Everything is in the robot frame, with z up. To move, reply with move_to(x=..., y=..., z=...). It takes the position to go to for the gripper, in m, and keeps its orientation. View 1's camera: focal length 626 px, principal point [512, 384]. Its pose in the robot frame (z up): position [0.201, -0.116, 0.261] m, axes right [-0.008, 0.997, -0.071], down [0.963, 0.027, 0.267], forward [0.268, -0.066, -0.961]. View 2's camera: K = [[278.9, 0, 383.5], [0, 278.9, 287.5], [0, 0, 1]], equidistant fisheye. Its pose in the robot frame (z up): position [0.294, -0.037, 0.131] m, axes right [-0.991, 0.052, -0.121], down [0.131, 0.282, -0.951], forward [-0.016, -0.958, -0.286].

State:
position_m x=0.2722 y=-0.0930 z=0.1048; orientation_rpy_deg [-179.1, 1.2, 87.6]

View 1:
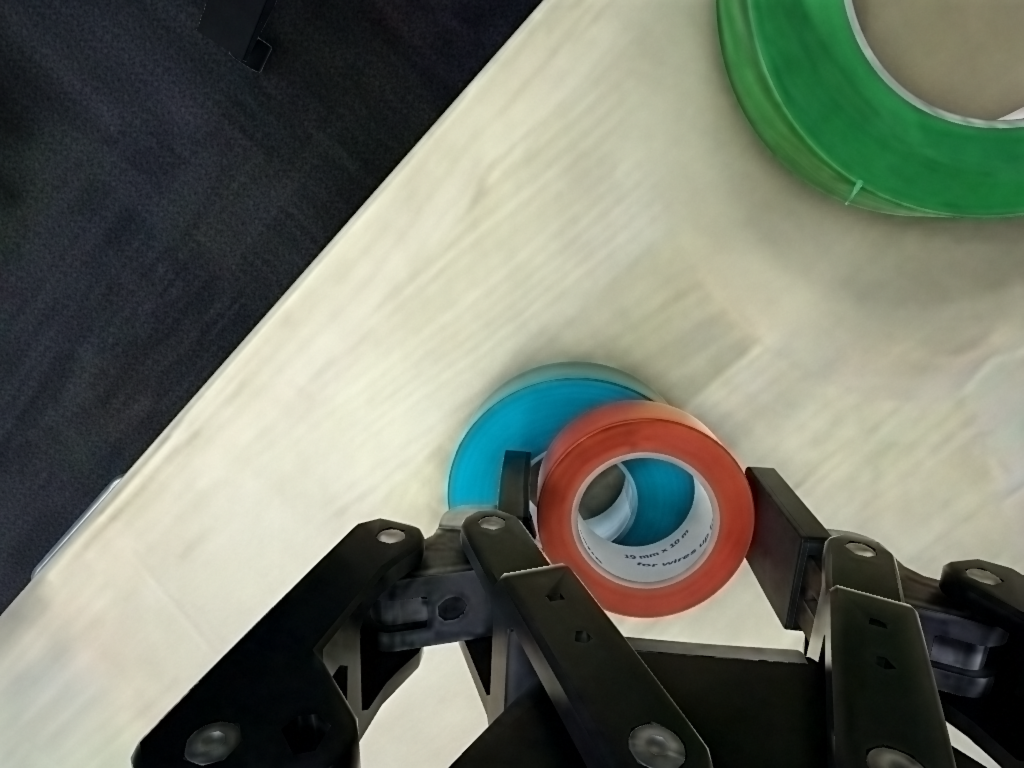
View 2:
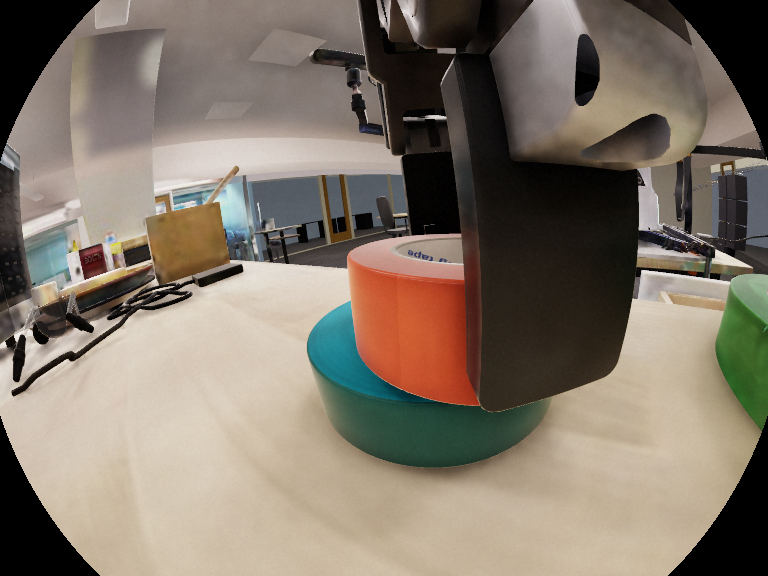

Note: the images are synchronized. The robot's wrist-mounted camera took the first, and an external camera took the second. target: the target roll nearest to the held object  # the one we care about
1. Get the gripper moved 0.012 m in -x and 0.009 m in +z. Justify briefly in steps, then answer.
Now at x=0.2722 y=-0.0930 z=0.1048
Move by x=-0.0120 y=0.0000 z=0.0090
x: 0.2722 - 0.0120 = 0.2602
y: -0.0930 + 0.0000 = -0.0930
z: 0.1048 + 0.0090 = 0.1138
Answer: move_to(x=0.2602, y=-0.0930, z=0.1138)

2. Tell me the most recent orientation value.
[-179.1, 1.2, 87.6]

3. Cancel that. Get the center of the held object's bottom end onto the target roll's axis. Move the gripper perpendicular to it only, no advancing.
move_to(x=0.2774, y=-0.1088, z=0.1048)
